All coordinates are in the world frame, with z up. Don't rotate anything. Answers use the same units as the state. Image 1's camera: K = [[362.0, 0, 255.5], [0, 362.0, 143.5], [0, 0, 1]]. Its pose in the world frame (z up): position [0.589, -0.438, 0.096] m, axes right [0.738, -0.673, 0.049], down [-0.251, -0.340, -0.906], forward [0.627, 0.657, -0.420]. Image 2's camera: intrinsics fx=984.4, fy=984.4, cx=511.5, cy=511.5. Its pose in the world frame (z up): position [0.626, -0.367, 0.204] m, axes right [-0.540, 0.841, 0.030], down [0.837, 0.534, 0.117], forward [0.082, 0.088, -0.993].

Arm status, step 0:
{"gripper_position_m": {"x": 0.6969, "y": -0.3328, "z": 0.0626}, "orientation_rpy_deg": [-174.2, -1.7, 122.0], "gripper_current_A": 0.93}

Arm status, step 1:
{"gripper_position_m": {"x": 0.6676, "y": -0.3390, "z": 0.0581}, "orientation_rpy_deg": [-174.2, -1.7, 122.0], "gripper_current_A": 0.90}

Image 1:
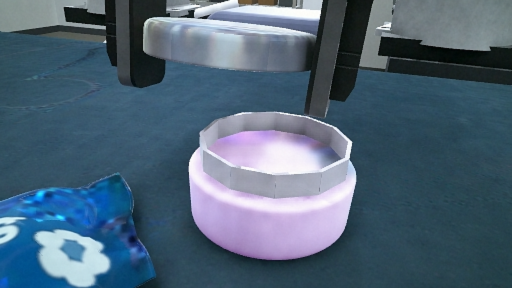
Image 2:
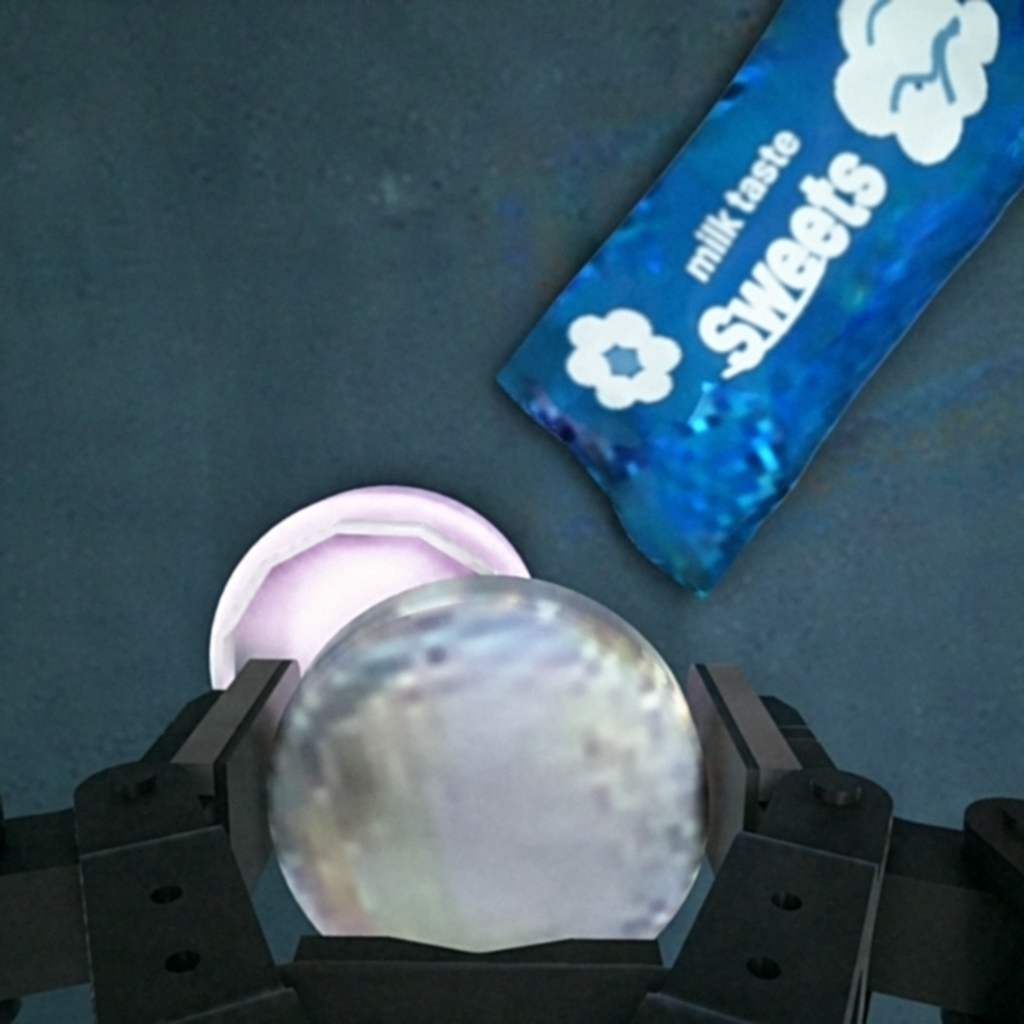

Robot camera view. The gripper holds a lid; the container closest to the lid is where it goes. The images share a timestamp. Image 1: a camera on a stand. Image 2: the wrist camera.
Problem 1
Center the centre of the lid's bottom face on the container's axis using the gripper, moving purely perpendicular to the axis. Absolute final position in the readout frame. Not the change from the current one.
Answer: {"x": 0.6726, "y": -0.3585, "z": 0.0581}
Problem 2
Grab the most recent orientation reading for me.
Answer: [-174.2, -1.7, 122.0]
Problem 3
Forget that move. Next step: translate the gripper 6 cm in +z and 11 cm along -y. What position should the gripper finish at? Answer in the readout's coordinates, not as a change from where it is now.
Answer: {"x": 0.6676, "y": -0.4490, "z": 0.1181}
